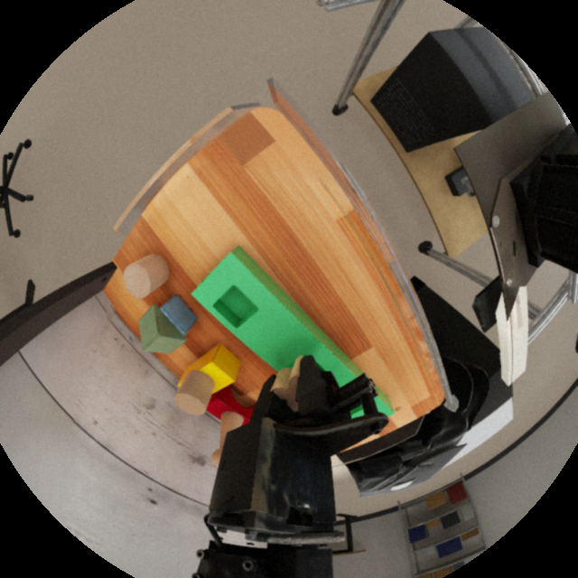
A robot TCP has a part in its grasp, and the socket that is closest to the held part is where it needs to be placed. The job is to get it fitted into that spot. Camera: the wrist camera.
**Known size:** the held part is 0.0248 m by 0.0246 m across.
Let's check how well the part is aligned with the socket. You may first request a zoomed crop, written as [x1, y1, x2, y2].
[210, 290, 340, 420]
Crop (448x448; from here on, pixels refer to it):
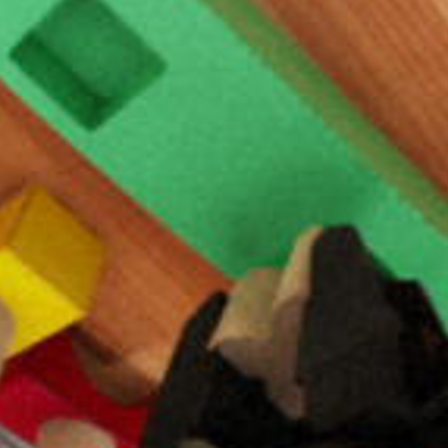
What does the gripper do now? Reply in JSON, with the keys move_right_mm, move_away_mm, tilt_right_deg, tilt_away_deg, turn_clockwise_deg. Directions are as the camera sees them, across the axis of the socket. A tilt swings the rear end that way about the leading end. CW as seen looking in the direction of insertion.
{"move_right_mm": 2.9, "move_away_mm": 15.0, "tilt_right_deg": 9, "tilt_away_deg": 10, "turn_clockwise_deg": 2}
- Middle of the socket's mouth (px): (325, 275)
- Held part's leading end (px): (313, 291)
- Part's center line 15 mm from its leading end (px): (301, 332)
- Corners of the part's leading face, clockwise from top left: (232, 279), (318, 221), (395, 301), (308, 353)
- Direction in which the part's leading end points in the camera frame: [0.19, -0.21, 0.96]
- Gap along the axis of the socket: 21.4 mm
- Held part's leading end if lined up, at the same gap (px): (327, 338)
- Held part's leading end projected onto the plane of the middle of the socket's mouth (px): (312, 228)
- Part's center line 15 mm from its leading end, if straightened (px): (313, 342)
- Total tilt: 13°
